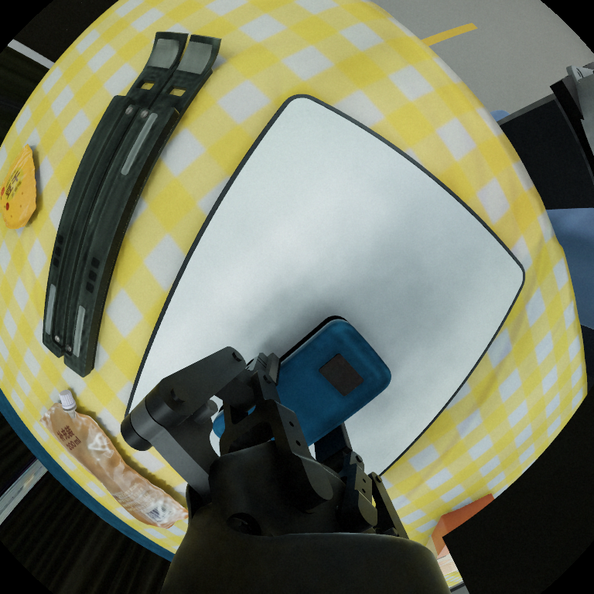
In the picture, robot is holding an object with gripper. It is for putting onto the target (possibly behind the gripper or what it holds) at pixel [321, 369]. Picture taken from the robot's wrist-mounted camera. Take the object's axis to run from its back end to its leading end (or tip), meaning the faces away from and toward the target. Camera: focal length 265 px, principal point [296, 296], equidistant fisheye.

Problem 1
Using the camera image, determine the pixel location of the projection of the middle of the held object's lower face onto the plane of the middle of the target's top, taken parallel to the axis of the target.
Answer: [298, 388]
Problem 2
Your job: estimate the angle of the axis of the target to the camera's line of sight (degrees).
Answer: 27.7 degrees
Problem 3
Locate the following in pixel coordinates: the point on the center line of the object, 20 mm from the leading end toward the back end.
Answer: [299, 407]
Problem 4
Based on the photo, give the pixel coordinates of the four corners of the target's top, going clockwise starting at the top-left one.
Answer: [295, 86], [529, 273], [329, 518], [121, 424]
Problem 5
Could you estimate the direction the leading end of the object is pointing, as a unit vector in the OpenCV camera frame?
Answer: [-0.02, -0.13, 0.99]
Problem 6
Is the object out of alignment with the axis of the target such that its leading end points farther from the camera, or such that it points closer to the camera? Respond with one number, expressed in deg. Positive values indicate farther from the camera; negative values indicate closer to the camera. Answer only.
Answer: 3.7
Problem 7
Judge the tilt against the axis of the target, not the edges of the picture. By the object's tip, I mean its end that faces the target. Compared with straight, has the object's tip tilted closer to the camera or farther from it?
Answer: Farther from the camera.
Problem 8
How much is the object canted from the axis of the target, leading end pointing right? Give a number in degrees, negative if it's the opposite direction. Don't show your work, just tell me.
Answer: -1.3
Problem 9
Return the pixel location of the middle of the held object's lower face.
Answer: [298, 392]
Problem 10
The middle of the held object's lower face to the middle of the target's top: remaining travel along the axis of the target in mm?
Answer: 4.9 mm
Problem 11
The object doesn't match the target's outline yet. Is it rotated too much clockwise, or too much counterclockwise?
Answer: It's rotated too much clockwise.
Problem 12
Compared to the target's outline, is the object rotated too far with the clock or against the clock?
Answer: with
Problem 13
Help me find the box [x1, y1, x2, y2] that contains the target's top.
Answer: [121, 86, 529, 518]
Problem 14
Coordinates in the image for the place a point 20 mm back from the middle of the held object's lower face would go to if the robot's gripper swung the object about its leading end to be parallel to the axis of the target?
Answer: [298, 409]
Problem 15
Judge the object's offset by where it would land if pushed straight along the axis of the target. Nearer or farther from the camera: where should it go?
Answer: nearer
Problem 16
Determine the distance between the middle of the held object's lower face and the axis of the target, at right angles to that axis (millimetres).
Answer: 21.5 mm
